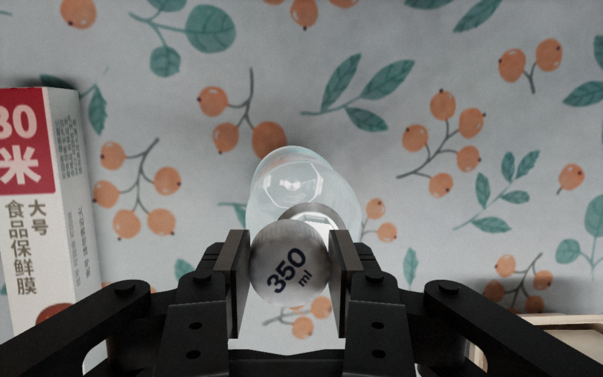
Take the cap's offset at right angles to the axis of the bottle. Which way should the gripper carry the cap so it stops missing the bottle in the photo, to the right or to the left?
It should carry it to the right.
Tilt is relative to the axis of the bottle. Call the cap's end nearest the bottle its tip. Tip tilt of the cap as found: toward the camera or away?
As found, the tip is tilted 4° toward the camera.
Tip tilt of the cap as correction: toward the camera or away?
As correction, the tip should be tilted 4° away from the camera.
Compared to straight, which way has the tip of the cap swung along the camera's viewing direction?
Toward the camera
